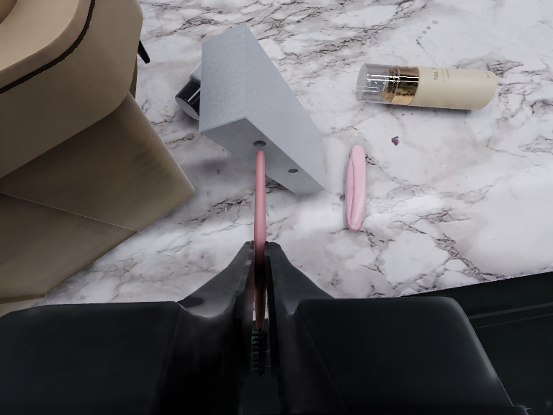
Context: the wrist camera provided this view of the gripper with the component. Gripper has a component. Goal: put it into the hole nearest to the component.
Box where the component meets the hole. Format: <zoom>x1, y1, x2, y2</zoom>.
<zoom>210, 130, 310, 230</zoom>
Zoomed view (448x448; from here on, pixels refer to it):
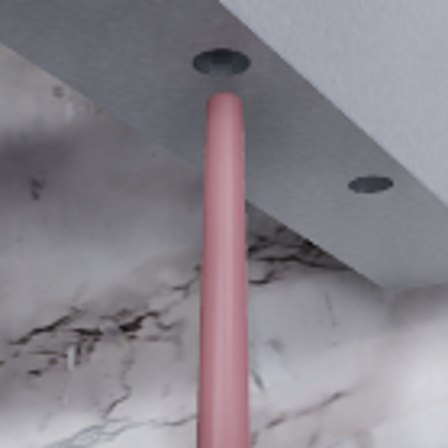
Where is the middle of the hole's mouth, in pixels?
[221, 63]
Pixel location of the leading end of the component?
[224, 96]
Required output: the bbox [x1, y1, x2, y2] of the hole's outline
[192, 49, 250, 76]
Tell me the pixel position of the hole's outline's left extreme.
[191, 63]
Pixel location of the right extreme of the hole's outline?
[250, 63]
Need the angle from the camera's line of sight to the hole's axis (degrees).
63
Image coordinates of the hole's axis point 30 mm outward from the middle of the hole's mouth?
[226, 295]
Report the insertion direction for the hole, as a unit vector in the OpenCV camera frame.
[-0.03, -0.97, 0.25]
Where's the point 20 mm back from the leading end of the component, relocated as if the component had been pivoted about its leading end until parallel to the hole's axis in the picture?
[227, 244]
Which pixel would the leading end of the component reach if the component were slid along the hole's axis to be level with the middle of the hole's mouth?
[224, 86]
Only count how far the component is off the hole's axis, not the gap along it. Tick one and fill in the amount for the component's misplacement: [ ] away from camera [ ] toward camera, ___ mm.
Away from camera, 6.3 mm
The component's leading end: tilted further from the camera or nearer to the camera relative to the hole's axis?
Nearer
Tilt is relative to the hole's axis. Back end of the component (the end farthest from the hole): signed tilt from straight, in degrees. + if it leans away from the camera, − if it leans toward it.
4°
